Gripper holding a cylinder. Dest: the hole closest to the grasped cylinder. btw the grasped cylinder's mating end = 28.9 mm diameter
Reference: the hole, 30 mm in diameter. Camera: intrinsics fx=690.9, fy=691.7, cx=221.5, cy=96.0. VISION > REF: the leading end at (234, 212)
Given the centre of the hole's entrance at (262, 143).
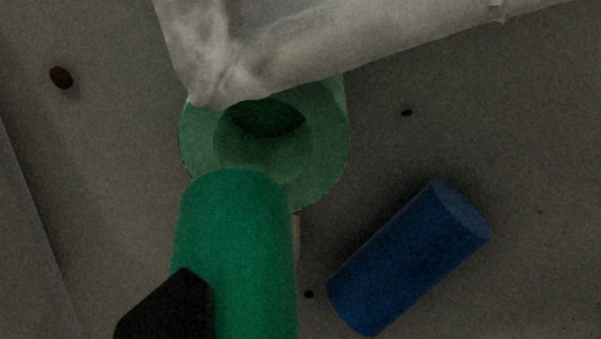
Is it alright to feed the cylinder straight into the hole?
No. Swing the cylinder's back end 5° left and 7° to the near side, pivoting on its leading end. Move the cylinder 4.9 mm right and 2.6 mm to the near side. Then slide it straight in.
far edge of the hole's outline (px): (256, 186)
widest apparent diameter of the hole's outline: 101 px
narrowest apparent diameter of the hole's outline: 89 px
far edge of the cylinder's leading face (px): (228, 253)
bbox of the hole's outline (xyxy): [213, 97, 313, 186]
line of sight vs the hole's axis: 28°
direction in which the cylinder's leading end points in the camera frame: [0.04, -0.51, 0.86]
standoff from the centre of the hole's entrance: 34.4 mm
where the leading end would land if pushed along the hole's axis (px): (245, 148)
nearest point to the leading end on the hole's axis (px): (255, 206)
